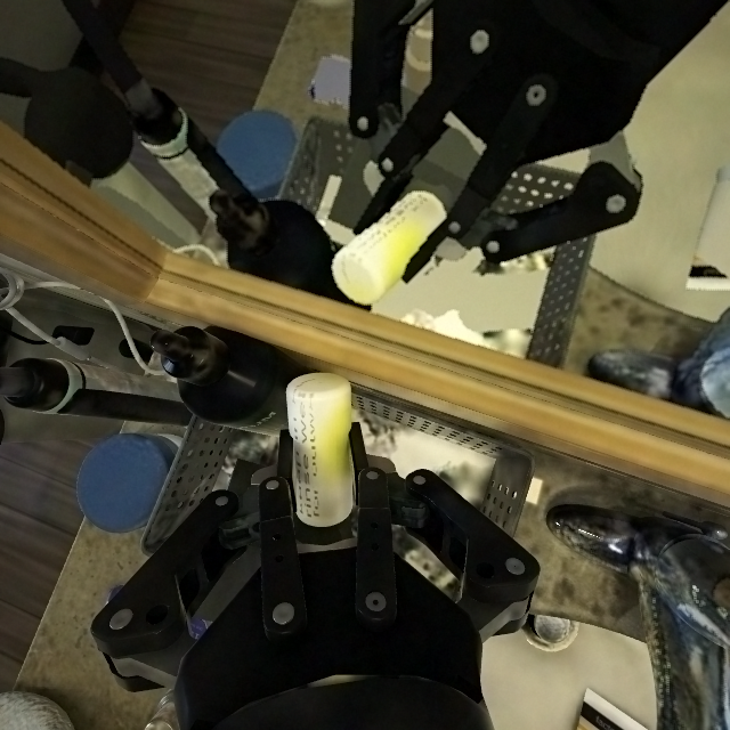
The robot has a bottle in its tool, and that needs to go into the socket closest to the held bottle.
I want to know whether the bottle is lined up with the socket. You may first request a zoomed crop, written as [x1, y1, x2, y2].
[190, 310, 500, 620]
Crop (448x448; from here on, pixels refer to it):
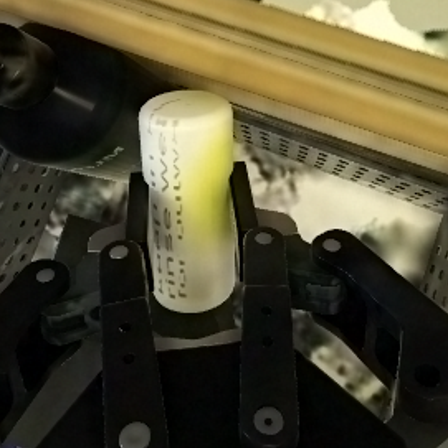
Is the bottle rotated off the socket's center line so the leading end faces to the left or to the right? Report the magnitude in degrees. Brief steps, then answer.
Leading end at (194, 289)
50 mm back along its center line: (186, 175)
If it were straight, that would be at (243, 175)
The difference has a component of 50.9 px to the left
At about 2.78 px/mm, that's 50.9 / 2.78 = 18.3 mm
Its rear end leans asin(18.3 / 50) = 21° that way, so its leading end points to the right
Answer: 21 degrees right
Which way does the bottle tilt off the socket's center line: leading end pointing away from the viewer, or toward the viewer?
away
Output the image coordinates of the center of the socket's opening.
(180, 317)
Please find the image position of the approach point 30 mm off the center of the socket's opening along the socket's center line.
(208, 252)
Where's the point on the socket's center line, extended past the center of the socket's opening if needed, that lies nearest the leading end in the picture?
(194, 285)
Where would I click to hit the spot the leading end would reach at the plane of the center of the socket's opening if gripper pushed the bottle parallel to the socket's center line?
(180, 320)
